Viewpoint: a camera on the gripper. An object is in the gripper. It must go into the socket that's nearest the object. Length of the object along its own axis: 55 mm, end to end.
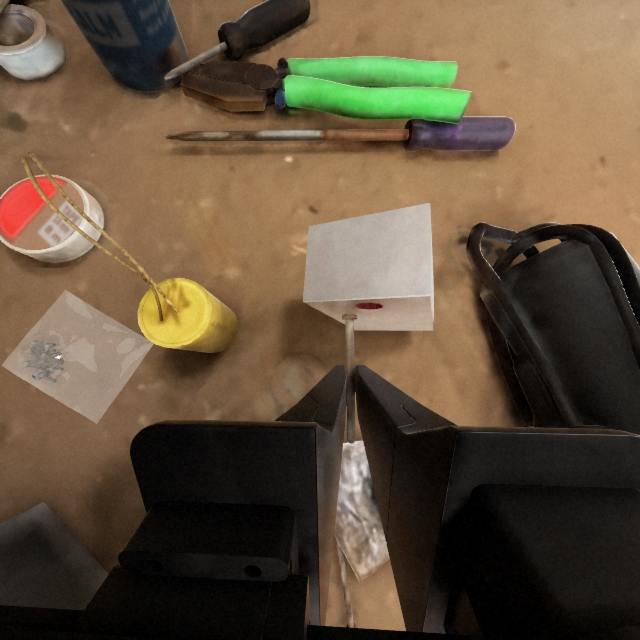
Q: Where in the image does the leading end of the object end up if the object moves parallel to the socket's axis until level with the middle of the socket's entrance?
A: (350, 303)
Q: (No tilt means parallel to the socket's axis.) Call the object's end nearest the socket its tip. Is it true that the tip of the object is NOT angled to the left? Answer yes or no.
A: no
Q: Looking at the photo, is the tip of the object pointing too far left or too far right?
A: It's pointing too far left.
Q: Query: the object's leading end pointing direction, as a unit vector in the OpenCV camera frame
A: [-0.01, -1.00, 0.00]
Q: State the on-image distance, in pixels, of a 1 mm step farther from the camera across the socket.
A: 0.5
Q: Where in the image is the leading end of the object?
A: (349, 313)
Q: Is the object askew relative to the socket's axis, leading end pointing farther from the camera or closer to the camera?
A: closer
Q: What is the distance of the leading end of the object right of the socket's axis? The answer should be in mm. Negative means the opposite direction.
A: -9
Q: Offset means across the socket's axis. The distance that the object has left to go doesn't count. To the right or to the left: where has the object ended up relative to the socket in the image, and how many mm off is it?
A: To the left, 9 mm
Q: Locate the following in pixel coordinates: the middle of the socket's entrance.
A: (369, 306)
